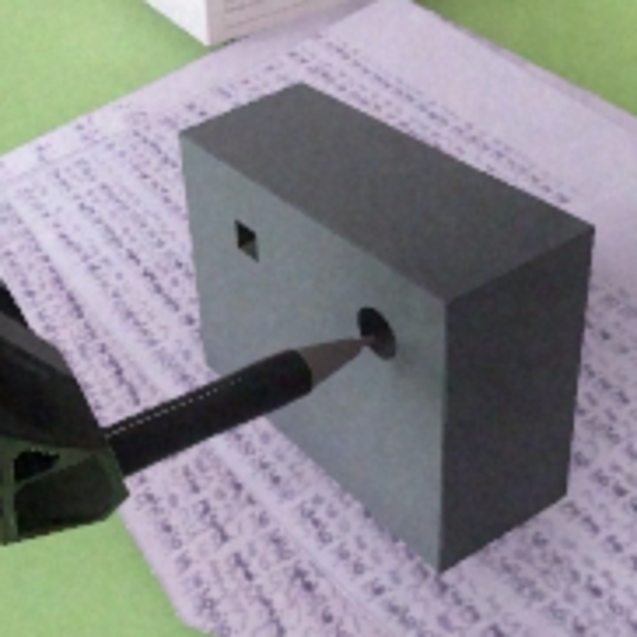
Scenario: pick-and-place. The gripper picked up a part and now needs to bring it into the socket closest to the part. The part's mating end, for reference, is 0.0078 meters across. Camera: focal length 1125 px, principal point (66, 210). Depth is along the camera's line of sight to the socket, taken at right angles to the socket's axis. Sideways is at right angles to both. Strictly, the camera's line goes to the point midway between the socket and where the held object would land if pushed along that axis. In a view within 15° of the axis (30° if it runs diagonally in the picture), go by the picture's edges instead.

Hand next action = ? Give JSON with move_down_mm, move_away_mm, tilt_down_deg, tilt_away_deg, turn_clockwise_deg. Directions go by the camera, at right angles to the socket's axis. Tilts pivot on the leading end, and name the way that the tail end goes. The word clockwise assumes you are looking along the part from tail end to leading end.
{"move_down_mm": -0.4, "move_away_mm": -0.2, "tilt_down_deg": 3, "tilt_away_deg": 5, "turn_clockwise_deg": 0}
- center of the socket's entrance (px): (376, 333)
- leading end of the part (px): (373, 337)
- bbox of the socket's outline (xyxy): [357, 306, 396, 359]
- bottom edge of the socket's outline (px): (391, 359)
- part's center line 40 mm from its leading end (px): (169, 428)
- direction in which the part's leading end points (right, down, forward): [0.87, -0.29, 0.40]
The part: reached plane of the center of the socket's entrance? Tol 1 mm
yes
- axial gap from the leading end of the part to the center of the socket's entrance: 0.7 mm
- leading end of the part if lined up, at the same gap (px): (373, 335)
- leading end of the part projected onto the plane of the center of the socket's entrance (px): (377, 335)
